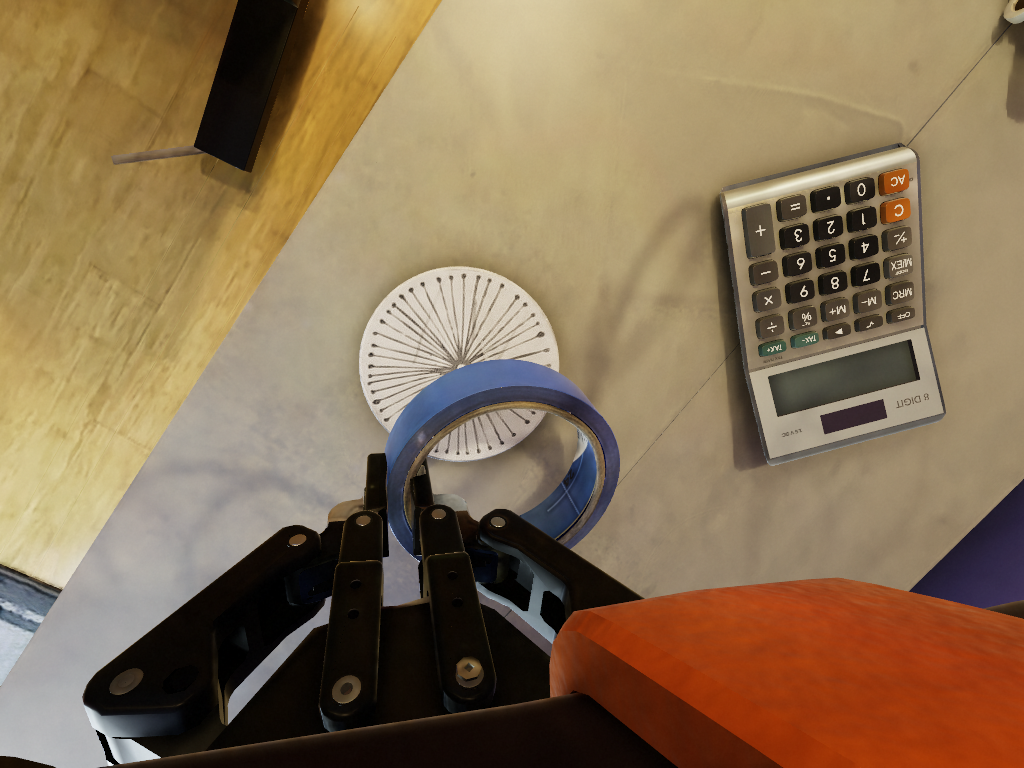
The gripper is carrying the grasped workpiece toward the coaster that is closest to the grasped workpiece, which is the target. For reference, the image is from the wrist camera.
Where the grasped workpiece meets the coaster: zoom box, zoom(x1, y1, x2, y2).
zoom(100, 150, 650, 700)
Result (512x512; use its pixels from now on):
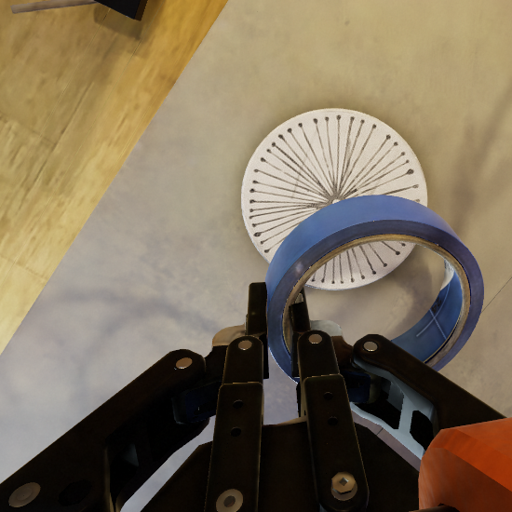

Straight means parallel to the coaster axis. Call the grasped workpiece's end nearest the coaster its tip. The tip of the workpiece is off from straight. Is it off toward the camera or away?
toward

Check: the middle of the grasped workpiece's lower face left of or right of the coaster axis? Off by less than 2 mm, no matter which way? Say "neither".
right

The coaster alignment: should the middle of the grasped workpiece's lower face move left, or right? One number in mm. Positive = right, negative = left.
-13

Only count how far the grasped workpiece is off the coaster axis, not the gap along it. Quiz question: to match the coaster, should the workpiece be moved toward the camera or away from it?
Toward it

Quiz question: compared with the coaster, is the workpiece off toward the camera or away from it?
Away from it
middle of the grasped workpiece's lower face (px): (368, 283)
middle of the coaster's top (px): (336, 204)
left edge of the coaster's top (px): (240, 211)
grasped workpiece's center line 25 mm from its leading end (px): (380, 317)

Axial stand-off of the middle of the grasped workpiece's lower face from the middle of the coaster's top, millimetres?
Unclear when looking along the axis: probably 42 to 68 mm. A look from the side would help.
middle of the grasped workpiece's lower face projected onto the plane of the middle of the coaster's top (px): (362, 249)
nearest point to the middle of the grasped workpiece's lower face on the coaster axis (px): (335, 230)
